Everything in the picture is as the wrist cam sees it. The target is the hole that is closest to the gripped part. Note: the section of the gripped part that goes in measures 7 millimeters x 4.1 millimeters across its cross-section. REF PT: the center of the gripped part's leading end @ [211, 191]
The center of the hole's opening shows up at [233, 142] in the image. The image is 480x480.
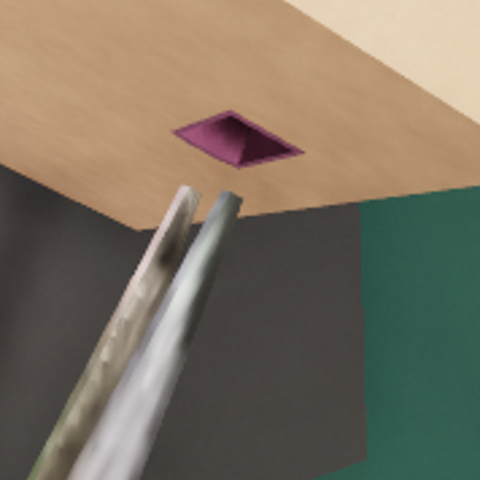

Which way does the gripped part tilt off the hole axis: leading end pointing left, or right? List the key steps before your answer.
Leading end at [211, 191]
20 mm back along its center line: [115, 407]
If it were straight, that would be at [125, 412]
The difference has a component of 12.0 px left
At about 12.11 px/mm, that's 12.0 / 12.11 = 1.0 mm
Its rear end leans asin(1.0 / 20) = 3° that way, so its leading end points right
Answer: Right
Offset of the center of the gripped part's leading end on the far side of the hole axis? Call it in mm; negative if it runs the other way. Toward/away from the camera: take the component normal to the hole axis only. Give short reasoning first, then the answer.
Leading end at [211, 191], hole at [233, 142]
Gap along the axis ≈ 4.9 mm
Pushed straight in, it lands at [232, 139]
Its miss has a component of 2.0 px closer to the camera
Scale that way ≈ 4.05 px/mm
Offset = 2.0 / 4.05 = 0.5 mm
Answer: -0.5
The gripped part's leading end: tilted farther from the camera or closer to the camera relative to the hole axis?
Closer
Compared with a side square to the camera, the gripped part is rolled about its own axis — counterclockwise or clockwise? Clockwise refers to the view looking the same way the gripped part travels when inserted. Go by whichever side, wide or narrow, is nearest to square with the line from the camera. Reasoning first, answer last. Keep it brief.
Across its leading end, its midline runs from [204, 186] to [219, 195]
Square to the camera, that would run from [202, 187] to [221, 195]
So it's rolled about 35° clockwise
Answer: Clockwise
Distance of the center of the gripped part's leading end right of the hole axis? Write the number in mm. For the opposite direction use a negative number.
-0.2
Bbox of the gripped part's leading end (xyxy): [181, 183, 244, 199]
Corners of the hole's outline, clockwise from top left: [177, 134], [231, 115], [294, 151], [235, 165]
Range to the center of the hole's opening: 7.7 cm
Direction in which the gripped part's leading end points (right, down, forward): [0.41, -0.91, 0.02]
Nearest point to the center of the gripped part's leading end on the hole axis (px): [213, 193]
